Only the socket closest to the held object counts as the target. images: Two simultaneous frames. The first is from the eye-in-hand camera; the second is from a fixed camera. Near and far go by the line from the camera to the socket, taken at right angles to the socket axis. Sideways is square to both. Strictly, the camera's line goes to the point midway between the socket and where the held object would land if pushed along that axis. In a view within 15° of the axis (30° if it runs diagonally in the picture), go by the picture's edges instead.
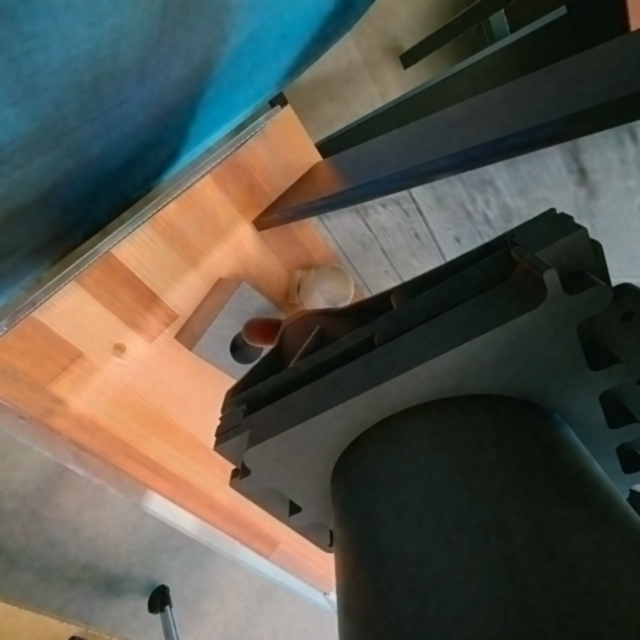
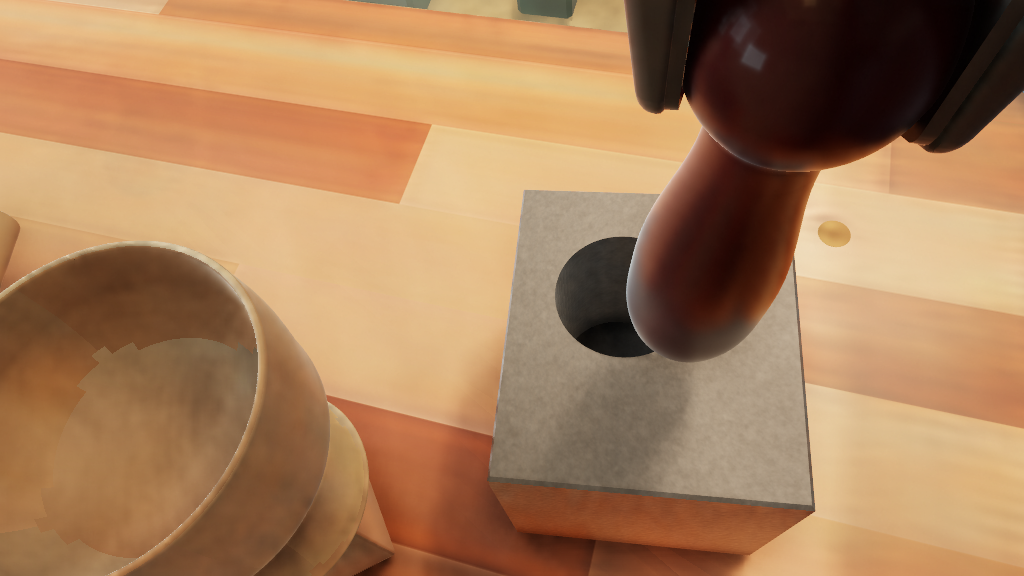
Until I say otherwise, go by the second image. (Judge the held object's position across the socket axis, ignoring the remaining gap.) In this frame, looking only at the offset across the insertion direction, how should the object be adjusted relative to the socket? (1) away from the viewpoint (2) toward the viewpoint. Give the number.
1
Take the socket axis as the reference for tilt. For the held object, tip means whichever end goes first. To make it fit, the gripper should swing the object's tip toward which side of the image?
Right
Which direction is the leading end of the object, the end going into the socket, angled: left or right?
left
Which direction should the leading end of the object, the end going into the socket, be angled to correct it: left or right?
right
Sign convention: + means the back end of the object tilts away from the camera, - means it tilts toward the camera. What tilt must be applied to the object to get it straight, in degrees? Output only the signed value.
+8
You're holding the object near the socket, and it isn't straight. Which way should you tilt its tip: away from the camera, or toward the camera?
toward
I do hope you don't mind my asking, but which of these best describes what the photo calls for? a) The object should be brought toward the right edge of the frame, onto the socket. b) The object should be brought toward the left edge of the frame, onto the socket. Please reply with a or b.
b
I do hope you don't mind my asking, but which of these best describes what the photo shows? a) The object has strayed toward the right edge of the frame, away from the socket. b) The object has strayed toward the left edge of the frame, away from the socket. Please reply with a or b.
a
